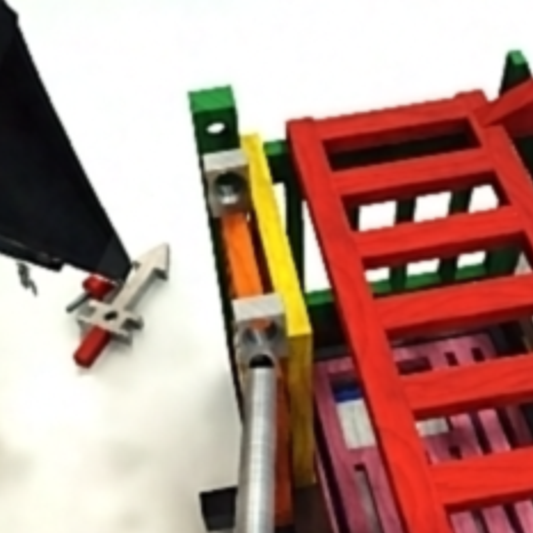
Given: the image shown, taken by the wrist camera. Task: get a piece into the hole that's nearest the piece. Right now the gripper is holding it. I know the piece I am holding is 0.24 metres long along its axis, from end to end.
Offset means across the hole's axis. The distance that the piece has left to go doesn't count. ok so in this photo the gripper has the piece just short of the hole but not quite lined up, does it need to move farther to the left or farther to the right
farther to the right
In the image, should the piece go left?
No
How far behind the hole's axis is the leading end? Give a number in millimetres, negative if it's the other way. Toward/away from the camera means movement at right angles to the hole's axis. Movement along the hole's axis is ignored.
-4
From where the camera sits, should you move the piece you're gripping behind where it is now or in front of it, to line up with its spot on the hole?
Behind
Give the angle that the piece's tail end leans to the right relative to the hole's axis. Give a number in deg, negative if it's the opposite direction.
-8
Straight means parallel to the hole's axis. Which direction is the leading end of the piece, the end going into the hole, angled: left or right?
right
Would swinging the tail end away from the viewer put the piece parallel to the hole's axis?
Yes
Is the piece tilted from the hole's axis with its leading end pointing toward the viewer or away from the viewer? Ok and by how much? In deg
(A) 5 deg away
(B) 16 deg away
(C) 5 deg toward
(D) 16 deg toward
B
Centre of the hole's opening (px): [262, 335]
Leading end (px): [262, 352]
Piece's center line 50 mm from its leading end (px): [256, 479]
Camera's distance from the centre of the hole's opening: 20.8 cm
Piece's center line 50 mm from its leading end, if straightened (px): [297, 512]
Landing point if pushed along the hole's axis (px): [256, 326]
